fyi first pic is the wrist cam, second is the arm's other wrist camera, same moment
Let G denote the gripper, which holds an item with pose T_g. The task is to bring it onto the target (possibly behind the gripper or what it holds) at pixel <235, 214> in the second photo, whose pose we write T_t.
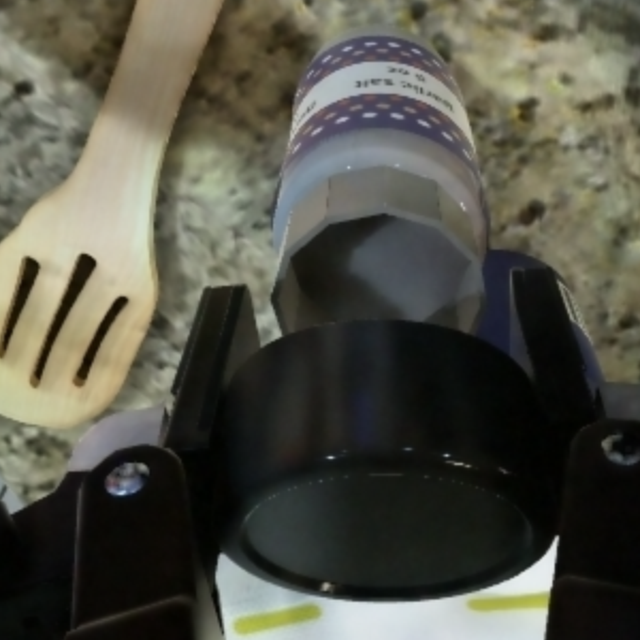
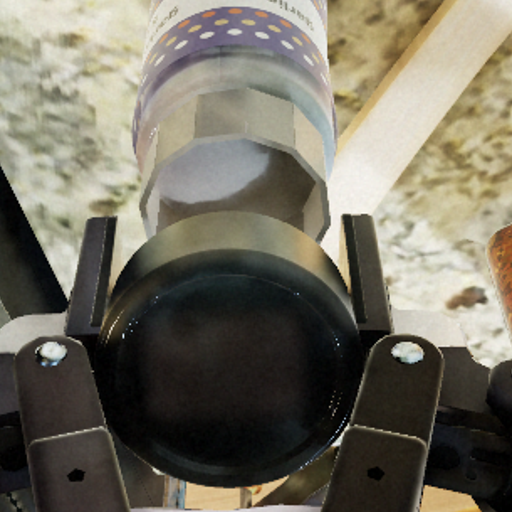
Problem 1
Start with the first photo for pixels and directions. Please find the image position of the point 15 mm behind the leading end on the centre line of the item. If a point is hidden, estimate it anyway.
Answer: [383, 501]

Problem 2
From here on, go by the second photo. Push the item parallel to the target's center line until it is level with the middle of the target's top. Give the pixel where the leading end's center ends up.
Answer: [234, 224]

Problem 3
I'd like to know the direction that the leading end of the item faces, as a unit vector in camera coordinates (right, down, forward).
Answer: [0.00, -0.40, 0.92]

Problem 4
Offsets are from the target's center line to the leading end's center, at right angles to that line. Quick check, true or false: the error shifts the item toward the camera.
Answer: False

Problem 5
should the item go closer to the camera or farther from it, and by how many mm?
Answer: closer to the camera, 2 mm

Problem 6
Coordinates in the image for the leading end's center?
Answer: [232, 324]

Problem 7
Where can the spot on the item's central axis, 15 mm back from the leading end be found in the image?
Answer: [231, 361]

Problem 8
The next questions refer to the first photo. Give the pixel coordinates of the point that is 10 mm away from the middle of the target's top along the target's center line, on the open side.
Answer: [379, 335]

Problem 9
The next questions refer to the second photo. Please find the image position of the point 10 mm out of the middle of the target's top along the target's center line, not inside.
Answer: [235, 245]

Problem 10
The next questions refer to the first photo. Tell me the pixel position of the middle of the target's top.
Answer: [379, 303]

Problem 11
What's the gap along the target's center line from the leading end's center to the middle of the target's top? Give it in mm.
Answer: 31 mm

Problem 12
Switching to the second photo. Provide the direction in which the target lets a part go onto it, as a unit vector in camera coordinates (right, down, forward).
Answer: [0.00, -0.64, 0.76]

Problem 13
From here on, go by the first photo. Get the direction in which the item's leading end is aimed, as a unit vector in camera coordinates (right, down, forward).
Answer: [-0.05, -0.73, 0.68]

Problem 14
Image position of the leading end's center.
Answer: [380, 405]

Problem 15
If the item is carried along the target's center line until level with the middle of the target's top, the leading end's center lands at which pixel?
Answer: [379, 292]

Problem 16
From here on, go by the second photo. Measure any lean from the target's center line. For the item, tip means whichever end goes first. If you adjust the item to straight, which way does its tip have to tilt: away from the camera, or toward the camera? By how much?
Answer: Toward the camera, 16.8 degrees

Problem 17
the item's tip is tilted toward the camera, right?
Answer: no
